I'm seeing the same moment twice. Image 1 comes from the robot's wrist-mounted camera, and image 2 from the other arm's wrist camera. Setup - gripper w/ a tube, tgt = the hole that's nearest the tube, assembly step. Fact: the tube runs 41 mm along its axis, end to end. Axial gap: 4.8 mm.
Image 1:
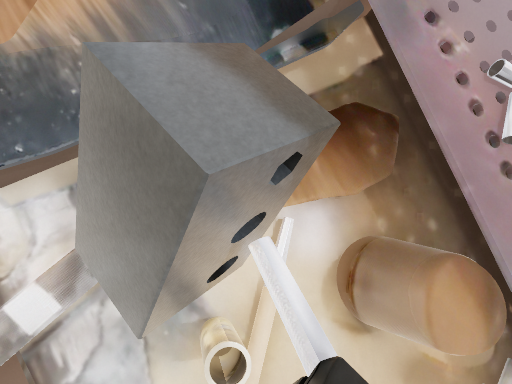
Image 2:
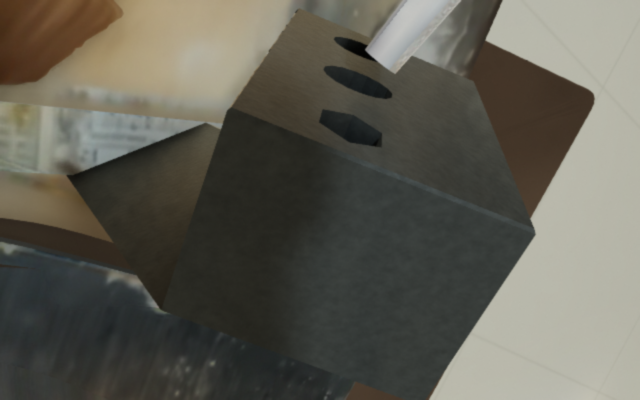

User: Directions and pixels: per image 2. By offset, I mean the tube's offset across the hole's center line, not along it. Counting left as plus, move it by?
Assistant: 1.9 mm
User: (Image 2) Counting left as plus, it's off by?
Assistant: -1.9 mm
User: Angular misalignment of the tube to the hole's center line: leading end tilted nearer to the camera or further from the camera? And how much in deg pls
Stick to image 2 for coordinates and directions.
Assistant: 5.6° nearer
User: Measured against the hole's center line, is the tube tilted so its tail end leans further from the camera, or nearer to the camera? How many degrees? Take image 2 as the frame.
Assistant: 5.6° further
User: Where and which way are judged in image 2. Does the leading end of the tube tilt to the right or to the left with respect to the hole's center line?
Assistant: Left
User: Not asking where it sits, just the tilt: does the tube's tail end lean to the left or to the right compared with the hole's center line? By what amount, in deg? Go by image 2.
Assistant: 16.1° right
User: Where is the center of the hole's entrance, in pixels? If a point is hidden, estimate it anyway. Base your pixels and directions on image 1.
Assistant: (249, 227)
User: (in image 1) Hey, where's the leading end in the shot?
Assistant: (259, 241)
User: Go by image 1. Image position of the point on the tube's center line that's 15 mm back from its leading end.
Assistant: (287, 297)
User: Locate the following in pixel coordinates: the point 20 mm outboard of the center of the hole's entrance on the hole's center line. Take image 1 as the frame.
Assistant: (304, 286)
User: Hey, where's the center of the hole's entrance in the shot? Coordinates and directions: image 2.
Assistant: (358, 81)
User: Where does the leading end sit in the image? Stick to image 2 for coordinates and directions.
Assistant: (379, 62)
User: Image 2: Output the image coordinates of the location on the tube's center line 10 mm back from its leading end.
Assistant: (421, 12)
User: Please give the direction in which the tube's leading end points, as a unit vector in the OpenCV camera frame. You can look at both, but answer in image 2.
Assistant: [-0.62, 0.70, 0.36]
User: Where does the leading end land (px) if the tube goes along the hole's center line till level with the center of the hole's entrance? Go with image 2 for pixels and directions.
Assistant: (368, 88)
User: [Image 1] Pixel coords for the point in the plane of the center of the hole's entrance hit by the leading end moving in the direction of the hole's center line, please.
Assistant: (246, 227)
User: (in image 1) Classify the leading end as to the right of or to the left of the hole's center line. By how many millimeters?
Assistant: 0.5 mm left
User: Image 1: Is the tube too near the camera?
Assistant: Yes
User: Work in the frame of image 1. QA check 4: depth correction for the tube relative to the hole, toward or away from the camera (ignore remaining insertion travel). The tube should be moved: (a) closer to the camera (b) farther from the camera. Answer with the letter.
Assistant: b
